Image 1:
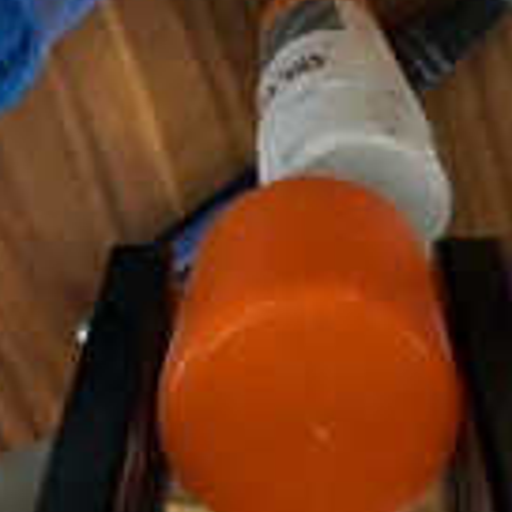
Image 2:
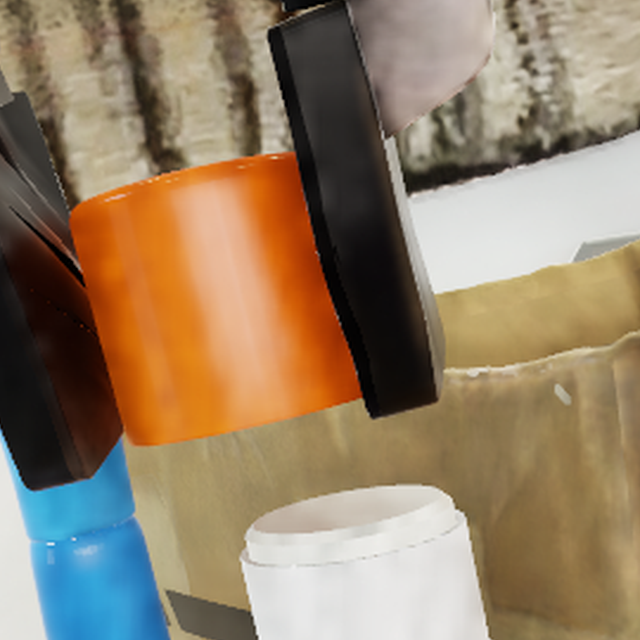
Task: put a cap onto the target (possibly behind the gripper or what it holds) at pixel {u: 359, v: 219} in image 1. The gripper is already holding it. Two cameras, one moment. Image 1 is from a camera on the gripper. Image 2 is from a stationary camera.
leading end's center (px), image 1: [310, 284]
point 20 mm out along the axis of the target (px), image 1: [380, 302]
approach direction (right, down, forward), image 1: [-0.09, -0.26, 0.96]
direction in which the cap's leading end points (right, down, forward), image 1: [-0.05, -0.23, 0.97]
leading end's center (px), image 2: [255, 416]
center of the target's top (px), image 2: [344, 507]
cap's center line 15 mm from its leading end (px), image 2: [223, 277]
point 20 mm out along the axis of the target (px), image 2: [308, 325]
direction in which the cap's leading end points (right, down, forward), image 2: [0.22, 0.97, 0.13]
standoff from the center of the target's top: 11.7 mm
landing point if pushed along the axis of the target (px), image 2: [277, 522]
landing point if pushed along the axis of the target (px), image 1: [304, 237]
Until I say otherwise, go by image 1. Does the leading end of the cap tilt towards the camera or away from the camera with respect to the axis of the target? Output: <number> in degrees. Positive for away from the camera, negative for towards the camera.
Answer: 2
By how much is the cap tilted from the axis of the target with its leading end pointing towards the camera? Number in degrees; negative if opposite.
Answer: -2
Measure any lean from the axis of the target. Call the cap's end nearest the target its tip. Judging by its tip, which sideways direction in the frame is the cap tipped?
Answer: Right
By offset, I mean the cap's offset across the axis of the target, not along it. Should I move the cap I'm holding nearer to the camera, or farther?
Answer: I should move it nearer.
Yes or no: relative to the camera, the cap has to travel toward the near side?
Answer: Yes
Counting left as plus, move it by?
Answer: -7.3 mm
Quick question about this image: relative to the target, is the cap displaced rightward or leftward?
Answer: It's displaced leftward.
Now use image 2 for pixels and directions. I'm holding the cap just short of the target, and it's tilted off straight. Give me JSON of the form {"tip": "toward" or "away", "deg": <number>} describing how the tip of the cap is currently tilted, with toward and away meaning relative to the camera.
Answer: {"tip": "toward", "deg": 2}
